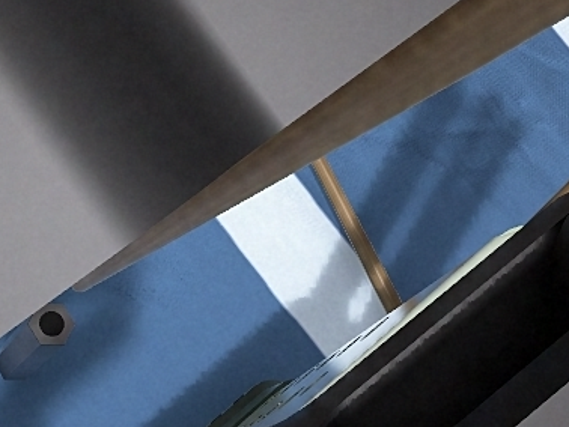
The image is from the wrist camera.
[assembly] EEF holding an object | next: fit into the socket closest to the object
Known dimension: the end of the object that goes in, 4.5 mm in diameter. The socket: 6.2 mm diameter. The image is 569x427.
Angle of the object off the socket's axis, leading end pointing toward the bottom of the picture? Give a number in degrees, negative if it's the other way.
-4
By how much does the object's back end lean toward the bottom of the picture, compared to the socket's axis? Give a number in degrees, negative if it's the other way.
4
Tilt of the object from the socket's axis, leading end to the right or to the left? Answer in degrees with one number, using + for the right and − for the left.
-1
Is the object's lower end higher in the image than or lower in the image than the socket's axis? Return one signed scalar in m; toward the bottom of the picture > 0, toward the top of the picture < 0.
-0.002
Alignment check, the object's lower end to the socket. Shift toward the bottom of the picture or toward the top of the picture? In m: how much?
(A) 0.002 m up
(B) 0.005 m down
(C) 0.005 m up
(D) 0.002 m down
D
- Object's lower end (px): (77, 285)
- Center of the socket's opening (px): (51, 323)
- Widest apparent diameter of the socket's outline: 26 px
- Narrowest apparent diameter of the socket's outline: 25 px
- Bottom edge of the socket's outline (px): (51, 336)
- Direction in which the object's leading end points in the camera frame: [-0.22, 0.14, 0.97]
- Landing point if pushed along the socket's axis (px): (47, 316)
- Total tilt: 4°
